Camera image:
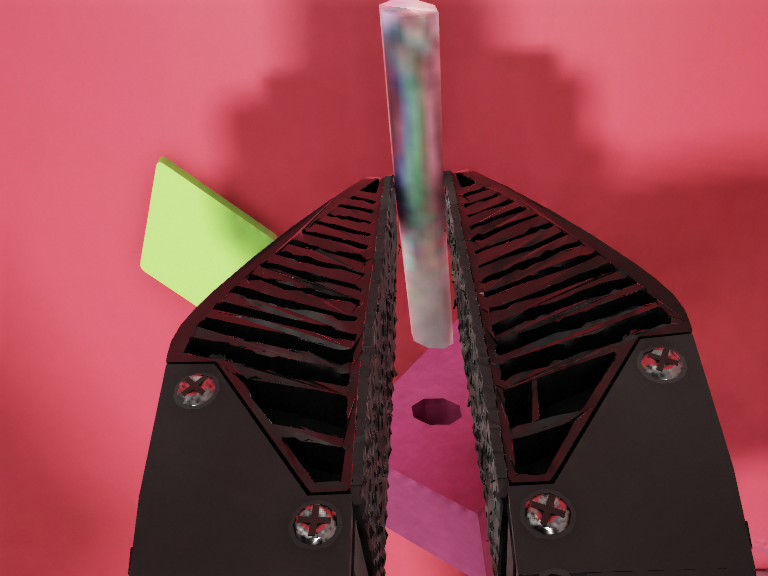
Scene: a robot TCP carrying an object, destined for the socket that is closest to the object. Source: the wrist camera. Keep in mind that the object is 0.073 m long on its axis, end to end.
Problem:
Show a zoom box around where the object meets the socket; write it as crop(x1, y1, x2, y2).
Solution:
crop(220, 140, 620, 540)
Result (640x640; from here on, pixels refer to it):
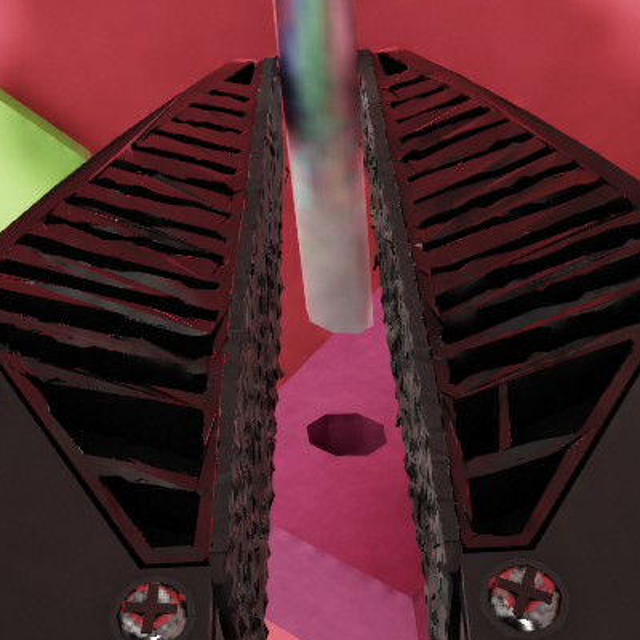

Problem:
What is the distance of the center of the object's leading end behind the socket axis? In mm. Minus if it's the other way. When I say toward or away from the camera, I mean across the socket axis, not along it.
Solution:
-5.4

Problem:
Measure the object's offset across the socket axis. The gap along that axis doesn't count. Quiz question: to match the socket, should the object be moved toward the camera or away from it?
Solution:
Away from it

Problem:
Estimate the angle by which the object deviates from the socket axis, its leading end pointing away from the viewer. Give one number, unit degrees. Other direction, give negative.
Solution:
8

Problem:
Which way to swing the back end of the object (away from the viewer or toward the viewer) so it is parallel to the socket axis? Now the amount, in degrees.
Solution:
Away, 8°

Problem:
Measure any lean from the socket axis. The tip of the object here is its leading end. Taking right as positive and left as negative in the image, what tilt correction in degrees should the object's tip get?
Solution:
3°

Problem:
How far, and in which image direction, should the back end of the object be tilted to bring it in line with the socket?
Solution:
3° to the left

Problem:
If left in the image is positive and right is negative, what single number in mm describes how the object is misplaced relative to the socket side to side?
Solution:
-1.6 mm

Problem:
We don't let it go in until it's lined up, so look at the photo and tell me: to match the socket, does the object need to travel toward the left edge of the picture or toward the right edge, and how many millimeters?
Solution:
Toward the left edge, 1.6 mm
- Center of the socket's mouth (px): (346, 434)
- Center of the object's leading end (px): (339, 317)
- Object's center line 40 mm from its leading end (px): (322, 74)
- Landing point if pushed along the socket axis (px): (361, 460)
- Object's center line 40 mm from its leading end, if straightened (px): (297, 49)
